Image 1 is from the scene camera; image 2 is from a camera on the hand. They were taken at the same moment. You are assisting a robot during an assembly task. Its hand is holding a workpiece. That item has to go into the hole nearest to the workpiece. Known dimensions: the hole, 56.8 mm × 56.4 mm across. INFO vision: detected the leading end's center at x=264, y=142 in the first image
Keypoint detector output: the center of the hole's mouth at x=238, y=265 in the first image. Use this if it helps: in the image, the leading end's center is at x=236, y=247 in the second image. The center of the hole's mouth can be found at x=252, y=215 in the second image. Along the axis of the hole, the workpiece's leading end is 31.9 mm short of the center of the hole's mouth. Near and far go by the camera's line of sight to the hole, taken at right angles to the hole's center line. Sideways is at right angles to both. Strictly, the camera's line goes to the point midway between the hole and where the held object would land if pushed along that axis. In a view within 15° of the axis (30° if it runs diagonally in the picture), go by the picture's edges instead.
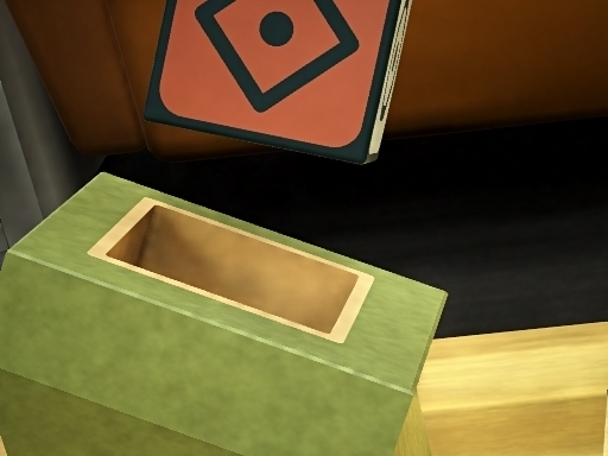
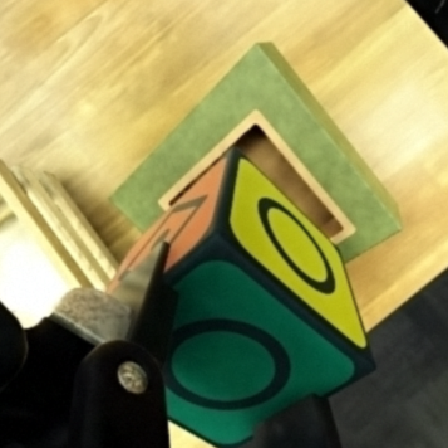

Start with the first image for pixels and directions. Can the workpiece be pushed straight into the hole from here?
No. Tilt the workpiece's tail end 6.5° right and 11.7° closer to the camera, pivoting on its leading end. Move the workpiece 3.1 mm right. Then push it straight in.

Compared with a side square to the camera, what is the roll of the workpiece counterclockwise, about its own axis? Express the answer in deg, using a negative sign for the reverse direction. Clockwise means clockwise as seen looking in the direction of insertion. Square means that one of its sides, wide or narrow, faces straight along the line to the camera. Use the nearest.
-5.7
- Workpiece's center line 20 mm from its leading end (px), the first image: x=280, y=61
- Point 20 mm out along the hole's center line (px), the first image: x=262, y=191
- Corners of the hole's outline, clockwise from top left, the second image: x=167, y=203, x=255, y=122, x=345, y=229, x=250, y=290
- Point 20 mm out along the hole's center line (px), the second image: x=240, y=236
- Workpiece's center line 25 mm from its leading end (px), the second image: x=232, y=290
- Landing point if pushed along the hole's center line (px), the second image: x=257, y=212
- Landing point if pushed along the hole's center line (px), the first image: x=226, y=261
